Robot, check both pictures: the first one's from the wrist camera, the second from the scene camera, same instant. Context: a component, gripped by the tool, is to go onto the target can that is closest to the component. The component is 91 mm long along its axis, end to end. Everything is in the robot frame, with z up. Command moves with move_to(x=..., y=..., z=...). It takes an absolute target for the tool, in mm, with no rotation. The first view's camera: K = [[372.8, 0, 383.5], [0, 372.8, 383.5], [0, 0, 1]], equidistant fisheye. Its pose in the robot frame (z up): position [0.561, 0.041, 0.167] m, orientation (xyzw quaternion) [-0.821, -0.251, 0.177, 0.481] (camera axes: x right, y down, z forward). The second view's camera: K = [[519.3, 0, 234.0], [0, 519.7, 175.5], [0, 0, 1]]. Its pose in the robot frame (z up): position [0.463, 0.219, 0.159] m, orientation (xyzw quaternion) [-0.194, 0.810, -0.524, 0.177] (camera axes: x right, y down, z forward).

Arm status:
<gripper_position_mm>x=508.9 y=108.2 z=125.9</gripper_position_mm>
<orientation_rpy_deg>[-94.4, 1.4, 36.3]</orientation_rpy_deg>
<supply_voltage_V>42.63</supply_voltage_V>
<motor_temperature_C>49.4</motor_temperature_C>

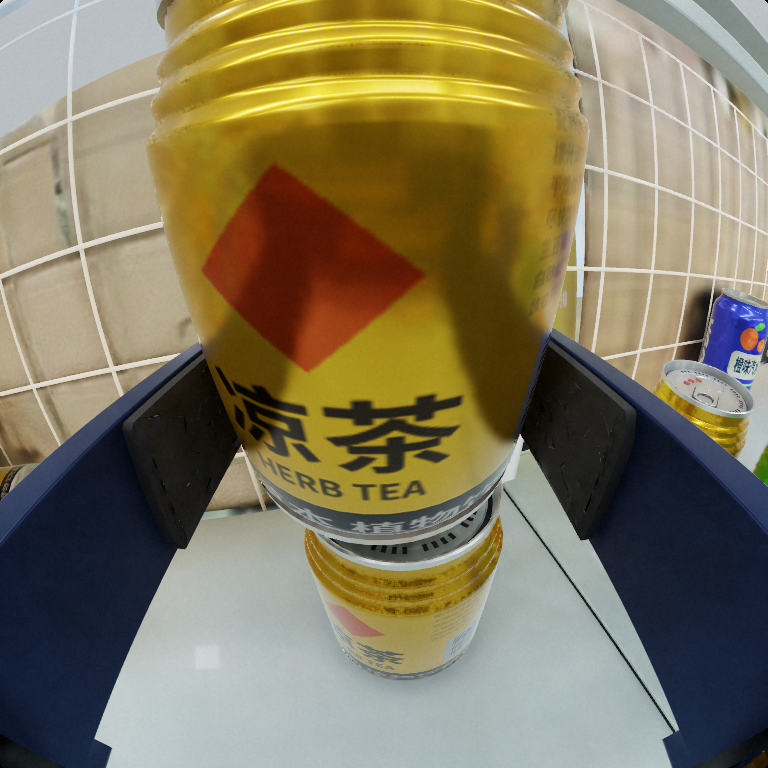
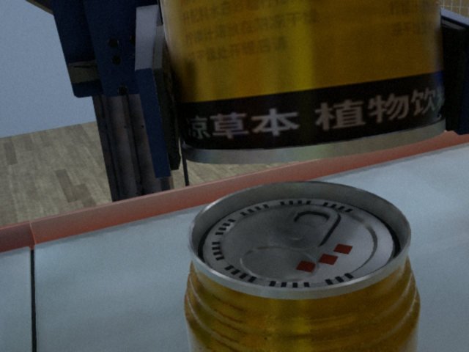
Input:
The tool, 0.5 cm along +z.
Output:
move_to(x=508.9, y=108.2, z=130.9)
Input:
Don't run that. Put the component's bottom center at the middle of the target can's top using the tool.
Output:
move_to(x=511.3, y=113.5, z=103.4)
